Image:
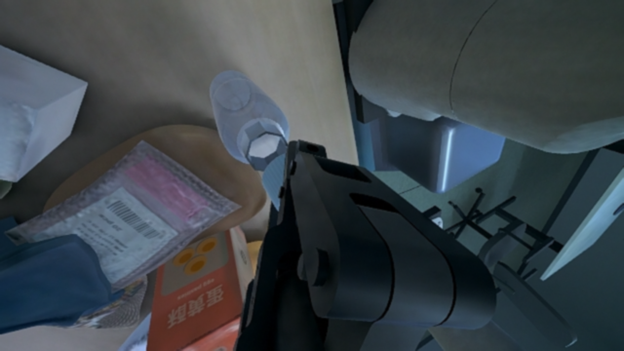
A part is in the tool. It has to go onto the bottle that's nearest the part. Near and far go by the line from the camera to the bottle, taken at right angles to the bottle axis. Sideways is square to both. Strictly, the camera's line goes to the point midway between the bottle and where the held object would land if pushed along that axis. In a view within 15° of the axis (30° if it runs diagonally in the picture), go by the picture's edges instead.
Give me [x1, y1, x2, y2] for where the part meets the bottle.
[250, 110, 370, 230]
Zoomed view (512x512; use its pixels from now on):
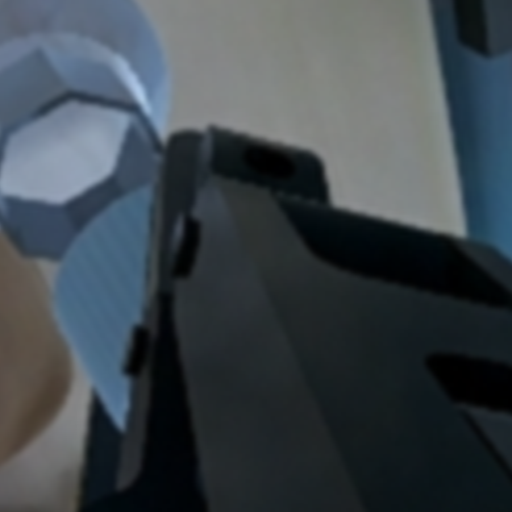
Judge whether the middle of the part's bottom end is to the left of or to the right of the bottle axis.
right
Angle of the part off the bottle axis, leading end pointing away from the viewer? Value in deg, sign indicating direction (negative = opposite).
-16
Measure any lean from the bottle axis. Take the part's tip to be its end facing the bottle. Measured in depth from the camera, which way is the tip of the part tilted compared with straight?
Toward the camera
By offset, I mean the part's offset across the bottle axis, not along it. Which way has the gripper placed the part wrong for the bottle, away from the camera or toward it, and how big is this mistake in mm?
Away from the camera, 12.1 mm.
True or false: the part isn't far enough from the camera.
False
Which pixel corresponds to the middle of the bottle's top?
(81, 182)
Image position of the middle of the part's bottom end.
(161, 264)
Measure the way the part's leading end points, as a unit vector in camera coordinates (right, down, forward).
[-0.48, -0.67, 0.57]
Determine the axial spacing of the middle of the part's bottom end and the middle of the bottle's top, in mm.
11.2 mm
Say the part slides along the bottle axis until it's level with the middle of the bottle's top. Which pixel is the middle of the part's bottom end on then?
(138, 229)
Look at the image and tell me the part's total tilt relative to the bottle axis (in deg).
16 deg
